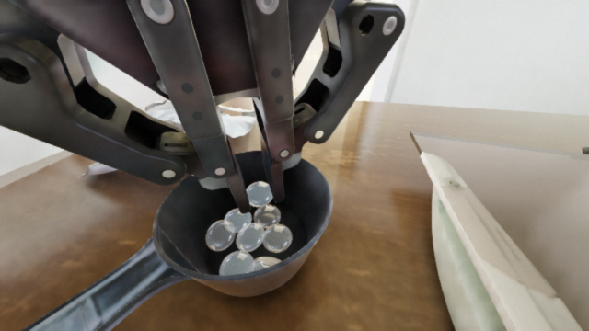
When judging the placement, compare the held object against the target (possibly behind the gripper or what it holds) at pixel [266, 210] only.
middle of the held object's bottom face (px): x=260, y=196
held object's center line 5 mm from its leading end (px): x=258, y=192
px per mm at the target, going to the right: 1.5
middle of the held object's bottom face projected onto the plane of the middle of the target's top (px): x=261, y=207
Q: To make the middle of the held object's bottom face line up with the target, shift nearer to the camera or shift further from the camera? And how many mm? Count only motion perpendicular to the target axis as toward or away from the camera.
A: nearer, 3.6 mm
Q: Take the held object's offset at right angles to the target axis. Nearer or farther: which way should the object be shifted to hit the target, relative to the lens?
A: Nearer
